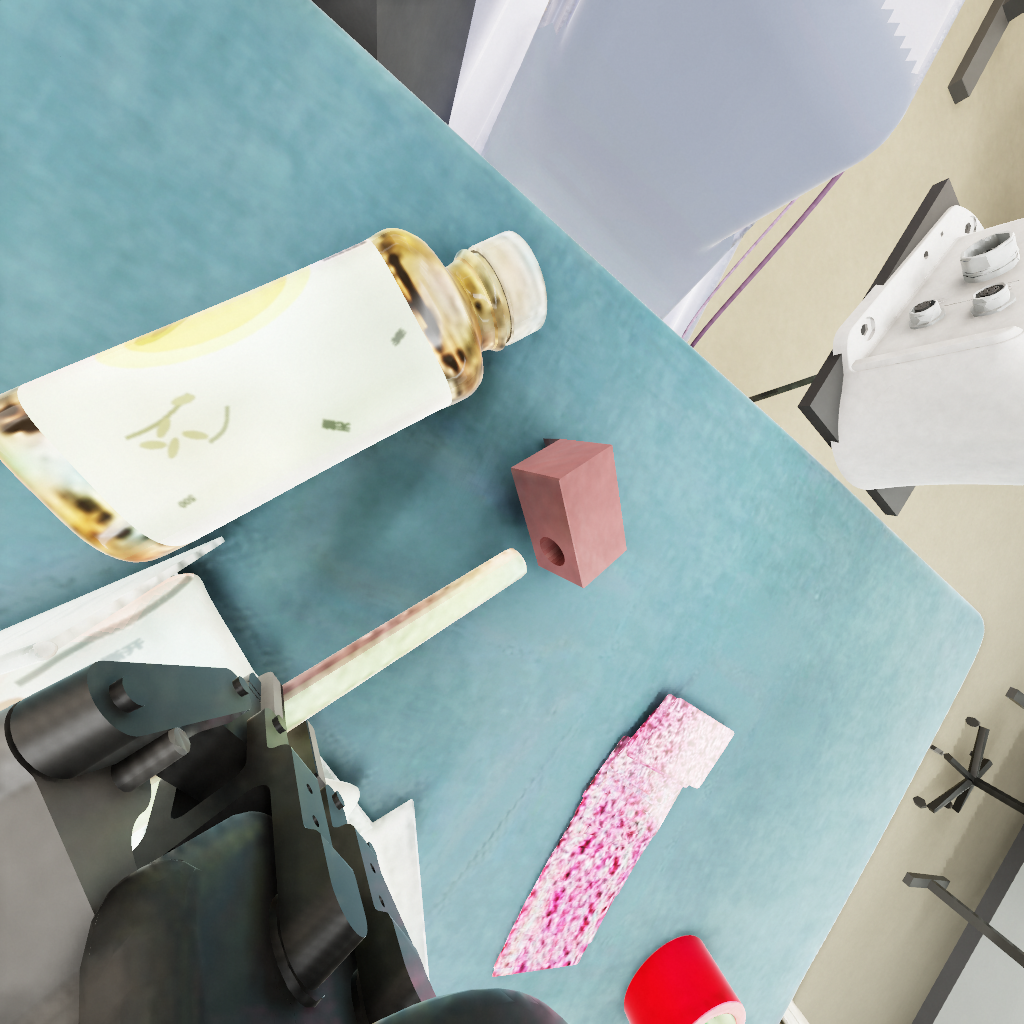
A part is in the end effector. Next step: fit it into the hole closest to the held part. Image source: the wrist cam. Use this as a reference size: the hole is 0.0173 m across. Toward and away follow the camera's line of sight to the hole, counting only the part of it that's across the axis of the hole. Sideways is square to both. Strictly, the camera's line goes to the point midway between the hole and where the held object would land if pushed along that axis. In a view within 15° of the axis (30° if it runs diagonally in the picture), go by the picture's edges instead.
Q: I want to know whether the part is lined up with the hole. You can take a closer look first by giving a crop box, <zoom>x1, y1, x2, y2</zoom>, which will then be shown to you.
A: <zoom>420, 420, 610, 610</zoom>
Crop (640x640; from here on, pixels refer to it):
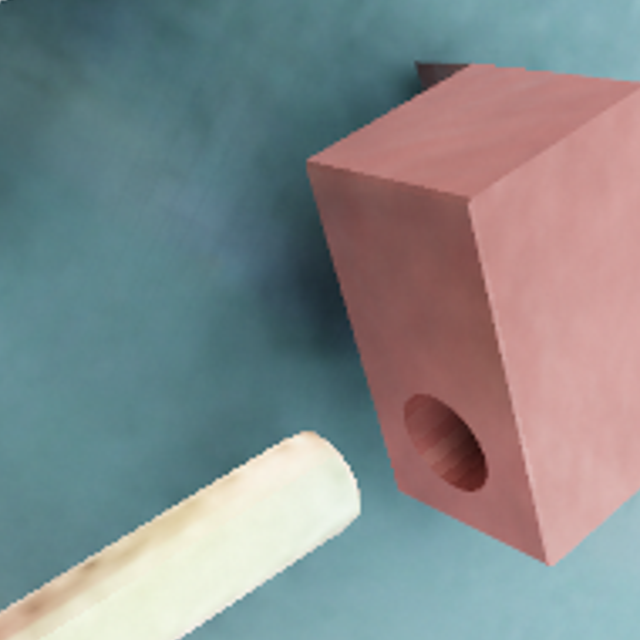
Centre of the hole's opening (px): [444, 443]
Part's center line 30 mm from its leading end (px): [160, 581]
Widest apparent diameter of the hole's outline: 116 px
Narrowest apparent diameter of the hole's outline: 56 px
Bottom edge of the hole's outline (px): [480, 489]
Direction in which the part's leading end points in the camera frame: [0.80, -0.46, 0.38]
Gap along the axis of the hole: 1.74 cm
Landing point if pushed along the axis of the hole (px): [419, 408]
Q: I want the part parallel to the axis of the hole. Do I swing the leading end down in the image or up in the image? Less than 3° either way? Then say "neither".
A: Up
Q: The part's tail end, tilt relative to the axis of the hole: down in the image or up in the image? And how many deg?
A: Up, 4°
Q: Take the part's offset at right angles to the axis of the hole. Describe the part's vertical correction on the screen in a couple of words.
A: Move it down
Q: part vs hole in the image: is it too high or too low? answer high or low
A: high
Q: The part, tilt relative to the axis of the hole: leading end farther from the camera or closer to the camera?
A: Closer
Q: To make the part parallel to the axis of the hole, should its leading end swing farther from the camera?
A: Yes
